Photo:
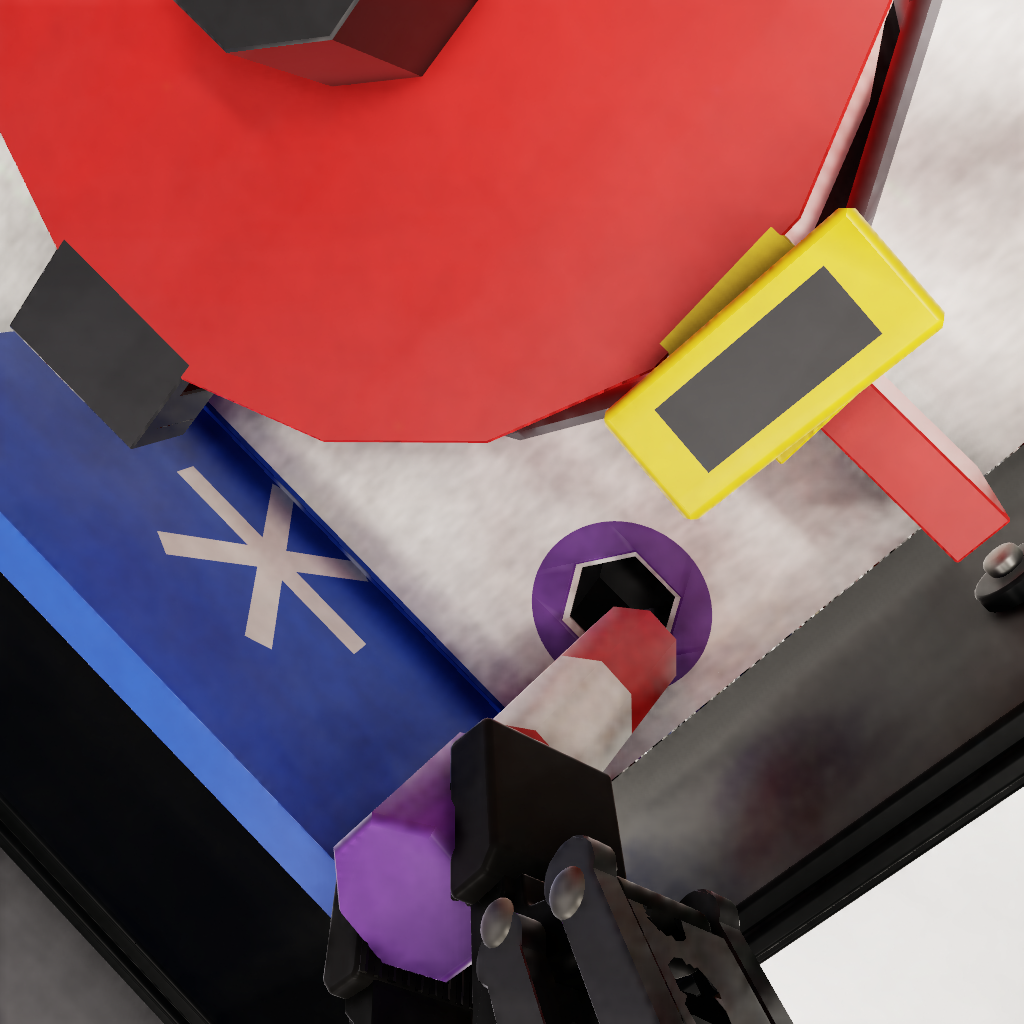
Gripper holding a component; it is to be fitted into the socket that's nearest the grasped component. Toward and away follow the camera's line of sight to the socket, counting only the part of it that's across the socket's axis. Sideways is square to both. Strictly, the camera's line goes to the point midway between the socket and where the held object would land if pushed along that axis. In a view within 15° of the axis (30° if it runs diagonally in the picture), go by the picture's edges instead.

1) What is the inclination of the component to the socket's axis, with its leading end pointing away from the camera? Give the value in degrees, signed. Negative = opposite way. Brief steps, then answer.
If it were straight, the component would be seen about 23° from end-on
It's seen about 28° from end-on
Its rear end leans 28 - 23 = 5° further from the camera, so its leading end points nearer to the camera
So: -5
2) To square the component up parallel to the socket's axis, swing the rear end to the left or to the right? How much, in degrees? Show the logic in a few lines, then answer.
Leading end at (648, 633)
50 mm back along its center line: (534, 759)
If it were straight, that would be at (583, 762)
The difference has a component of 44.6 px to the left
At about 7.52 px/mm, that's 44.6 / 7.52 = 5.9 mm
Its rear end leans asin(5.9 / 50) = 7° that way, so its leading end points to the right
So: right, 7 degrees
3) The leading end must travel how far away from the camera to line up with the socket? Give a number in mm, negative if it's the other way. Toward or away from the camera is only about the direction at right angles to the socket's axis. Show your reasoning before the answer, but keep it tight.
Leading end at (648, 633), socket at (619, 610)
Gap along the axis ≈ 1.2 mm
Pushed straight in, it lands at (649, 631)
Its miss has a component of 3.4 px further from the camera
Scale that way ≈ 5.14 px/mm
Offset = 3.4 / 5.14 = 0.7 mm
So: -0.7
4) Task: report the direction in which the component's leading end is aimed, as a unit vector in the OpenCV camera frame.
[0.43, -0.24, 0.87]
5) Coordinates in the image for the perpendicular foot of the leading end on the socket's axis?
(618, 612)
